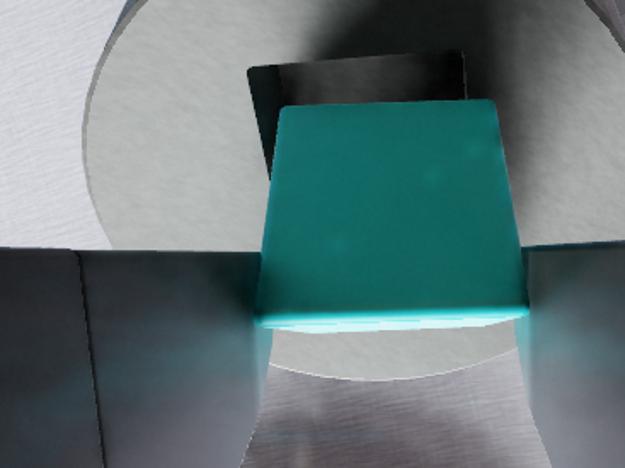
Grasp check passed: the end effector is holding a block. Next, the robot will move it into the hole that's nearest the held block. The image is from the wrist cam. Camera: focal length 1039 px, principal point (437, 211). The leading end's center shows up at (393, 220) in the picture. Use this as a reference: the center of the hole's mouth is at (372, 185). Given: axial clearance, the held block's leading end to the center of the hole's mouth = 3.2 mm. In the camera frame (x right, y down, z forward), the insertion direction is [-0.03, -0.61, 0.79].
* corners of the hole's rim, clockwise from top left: (244, 66), (464, 48), (480, 286), (295, 301)
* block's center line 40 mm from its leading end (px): (398, 439)
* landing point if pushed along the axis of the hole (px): (393, 206)
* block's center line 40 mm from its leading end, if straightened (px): (391, 436)

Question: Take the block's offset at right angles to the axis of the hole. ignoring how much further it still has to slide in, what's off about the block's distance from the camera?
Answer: it's too far

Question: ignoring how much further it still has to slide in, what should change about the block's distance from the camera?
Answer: make it closer

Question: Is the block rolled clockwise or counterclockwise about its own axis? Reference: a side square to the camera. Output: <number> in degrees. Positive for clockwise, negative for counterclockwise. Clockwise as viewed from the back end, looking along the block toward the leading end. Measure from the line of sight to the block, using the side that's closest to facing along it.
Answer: -1

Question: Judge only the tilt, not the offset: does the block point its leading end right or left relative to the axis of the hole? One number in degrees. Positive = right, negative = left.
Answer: -1

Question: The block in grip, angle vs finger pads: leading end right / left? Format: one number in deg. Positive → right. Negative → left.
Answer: -1

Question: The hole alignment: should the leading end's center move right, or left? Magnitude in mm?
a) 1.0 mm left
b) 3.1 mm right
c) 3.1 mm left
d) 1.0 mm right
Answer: c

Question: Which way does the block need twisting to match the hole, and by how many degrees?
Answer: Counterclockwise, 4°

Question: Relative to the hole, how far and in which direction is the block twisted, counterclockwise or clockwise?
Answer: It's twisted 4° clockwise.

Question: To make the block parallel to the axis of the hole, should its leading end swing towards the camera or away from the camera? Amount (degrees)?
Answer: away, 1°

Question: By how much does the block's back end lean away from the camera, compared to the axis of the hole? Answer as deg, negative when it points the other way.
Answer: +1
